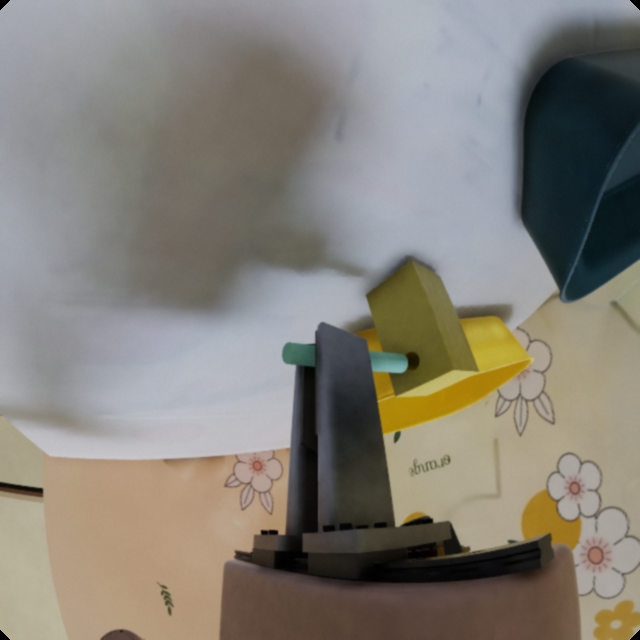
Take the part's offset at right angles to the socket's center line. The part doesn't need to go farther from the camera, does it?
No, it doesn't.
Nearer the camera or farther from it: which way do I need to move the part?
Nearer the camera.
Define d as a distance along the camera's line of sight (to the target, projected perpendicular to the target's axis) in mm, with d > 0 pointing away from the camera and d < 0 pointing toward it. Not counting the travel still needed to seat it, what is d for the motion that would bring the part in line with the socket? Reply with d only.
-2
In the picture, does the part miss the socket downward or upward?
It misses downward in the picture.
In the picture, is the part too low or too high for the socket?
It's too low in the picture.
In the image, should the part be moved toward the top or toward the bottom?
Top
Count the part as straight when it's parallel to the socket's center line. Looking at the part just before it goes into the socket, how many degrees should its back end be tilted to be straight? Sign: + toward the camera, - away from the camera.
+4°
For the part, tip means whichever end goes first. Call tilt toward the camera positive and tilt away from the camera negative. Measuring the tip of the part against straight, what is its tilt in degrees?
+4°
